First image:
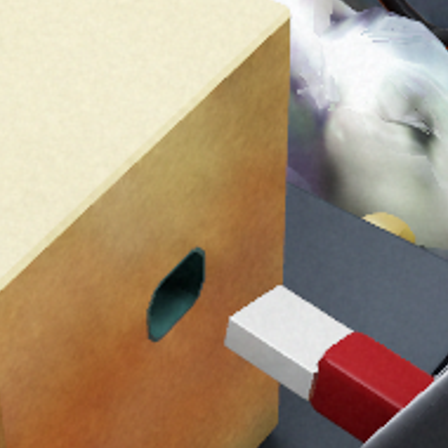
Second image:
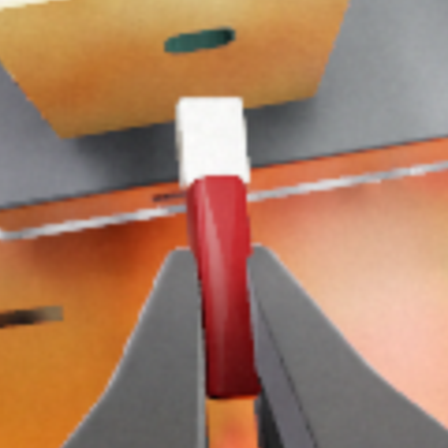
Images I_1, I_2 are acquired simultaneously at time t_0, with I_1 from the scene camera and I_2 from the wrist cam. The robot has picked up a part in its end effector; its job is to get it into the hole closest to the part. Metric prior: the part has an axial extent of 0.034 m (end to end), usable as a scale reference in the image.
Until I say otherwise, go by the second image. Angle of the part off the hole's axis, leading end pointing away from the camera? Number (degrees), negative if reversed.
0

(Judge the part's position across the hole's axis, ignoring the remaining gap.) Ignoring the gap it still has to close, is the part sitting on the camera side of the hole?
Yes

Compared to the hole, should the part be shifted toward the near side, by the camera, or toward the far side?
Toward the far side, 3.8 mm.

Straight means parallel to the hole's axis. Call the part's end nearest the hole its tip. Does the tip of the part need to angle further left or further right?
Further left

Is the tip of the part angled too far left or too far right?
Too far right

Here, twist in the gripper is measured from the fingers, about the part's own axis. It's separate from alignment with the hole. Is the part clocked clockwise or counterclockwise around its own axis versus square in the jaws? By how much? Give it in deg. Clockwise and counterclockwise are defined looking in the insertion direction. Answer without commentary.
11° clockwise
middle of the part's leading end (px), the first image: (251, 314)
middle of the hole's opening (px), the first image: (176, 294)
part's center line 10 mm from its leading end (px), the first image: (332, 367)
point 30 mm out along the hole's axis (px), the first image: (434, 432)
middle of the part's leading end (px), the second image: (207, 101)
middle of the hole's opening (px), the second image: (200, 41)
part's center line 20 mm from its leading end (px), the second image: (221, 267)
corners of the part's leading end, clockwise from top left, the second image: (179, 98), (242, 97), (235, 104), (174, 105)
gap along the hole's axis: 9.4 mm
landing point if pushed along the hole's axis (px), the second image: (195, 32)
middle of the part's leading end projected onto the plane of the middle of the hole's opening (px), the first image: (172, 272)
